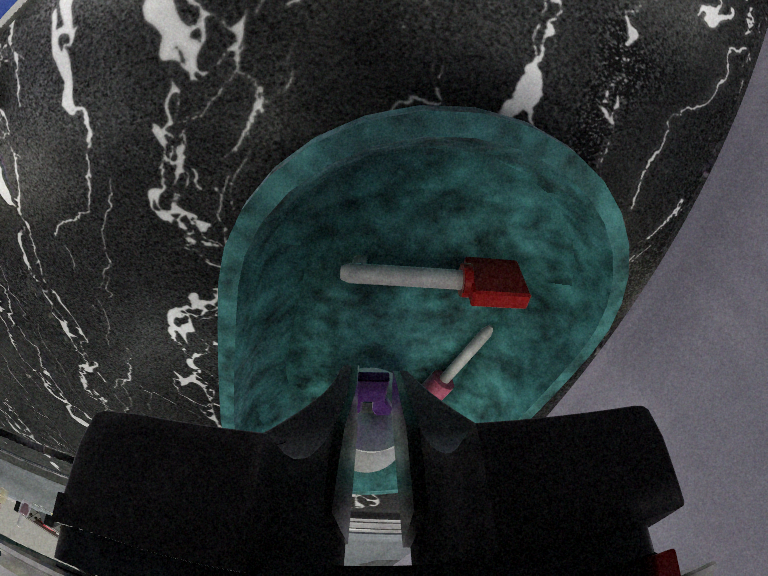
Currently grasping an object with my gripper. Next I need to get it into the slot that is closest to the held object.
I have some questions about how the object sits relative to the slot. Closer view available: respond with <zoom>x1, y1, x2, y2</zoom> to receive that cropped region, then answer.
<zoom>290, 340, 410, 460</zoom>
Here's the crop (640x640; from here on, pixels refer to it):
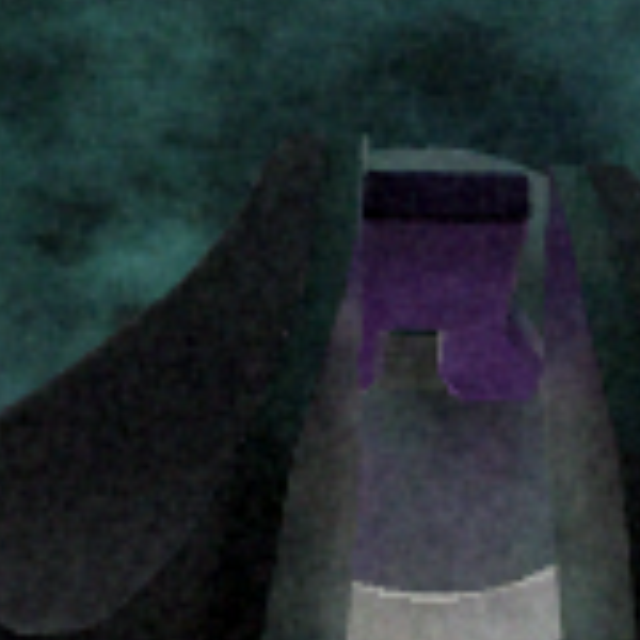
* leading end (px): (407, 382)
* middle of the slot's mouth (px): (431, 362)
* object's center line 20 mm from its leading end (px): (419, 289)
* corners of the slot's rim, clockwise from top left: (298, 331), (563, 339), (564, 392), (296, 383)
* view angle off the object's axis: 21 degrees
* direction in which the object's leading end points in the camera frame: [-0.08, 0.63, 0.77]
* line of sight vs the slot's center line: 21 degrees
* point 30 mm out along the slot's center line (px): (458, 219)
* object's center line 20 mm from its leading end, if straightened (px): (422, 293)
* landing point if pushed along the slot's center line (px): (407, 384)
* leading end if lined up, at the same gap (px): (431, 360)
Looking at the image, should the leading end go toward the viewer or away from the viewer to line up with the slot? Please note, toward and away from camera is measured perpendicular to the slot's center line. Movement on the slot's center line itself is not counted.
away
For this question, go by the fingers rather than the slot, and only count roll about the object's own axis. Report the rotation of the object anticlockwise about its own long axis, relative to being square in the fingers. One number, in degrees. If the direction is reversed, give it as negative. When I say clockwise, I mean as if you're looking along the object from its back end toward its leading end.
1
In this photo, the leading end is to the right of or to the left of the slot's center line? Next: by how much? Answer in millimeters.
1.7 mm left
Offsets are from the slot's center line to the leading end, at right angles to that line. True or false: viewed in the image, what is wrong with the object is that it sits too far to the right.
False
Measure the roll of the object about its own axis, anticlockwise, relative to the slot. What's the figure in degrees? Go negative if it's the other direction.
1
